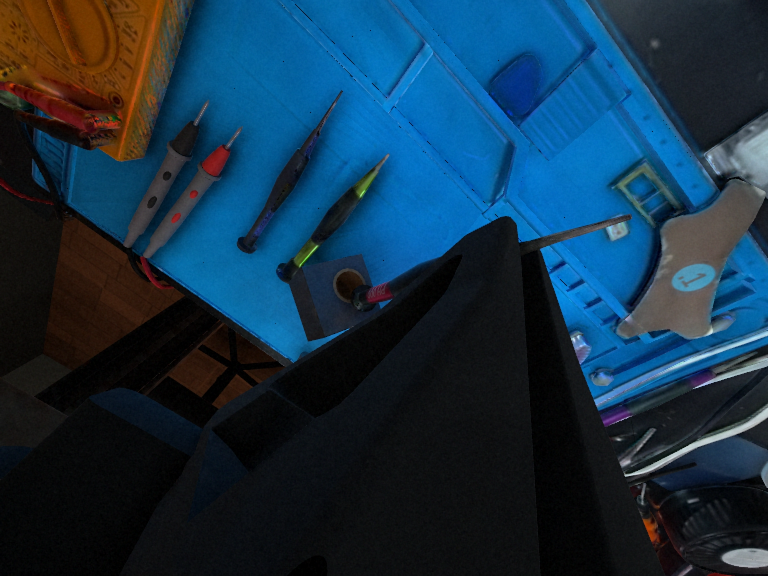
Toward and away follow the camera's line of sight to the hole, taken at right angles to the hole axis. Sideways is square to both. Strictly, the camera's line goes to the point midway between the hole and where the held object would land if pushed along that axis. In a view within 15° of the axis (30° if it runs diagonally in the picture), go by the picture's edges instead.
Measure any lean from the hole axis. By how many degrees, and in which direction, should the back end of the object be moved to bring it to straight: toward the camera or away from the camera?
5°, away from the camera

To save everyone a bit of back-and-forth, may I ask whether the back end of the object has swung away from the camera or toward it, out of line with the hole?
Toward

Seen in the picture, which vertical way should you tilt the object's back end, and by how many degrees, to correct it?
Up, 3°

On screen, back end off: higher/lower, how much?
Lower, 3°

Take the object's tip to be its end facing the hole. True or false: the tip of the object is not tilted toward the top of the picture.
False

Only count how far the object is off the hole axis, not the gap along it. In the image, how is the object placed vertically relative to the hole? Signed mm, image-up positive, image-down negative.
-9.7 mm

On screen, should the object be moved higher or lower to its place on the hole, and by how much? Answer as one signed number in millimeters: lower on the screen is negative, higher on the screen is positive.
+9.7 mm
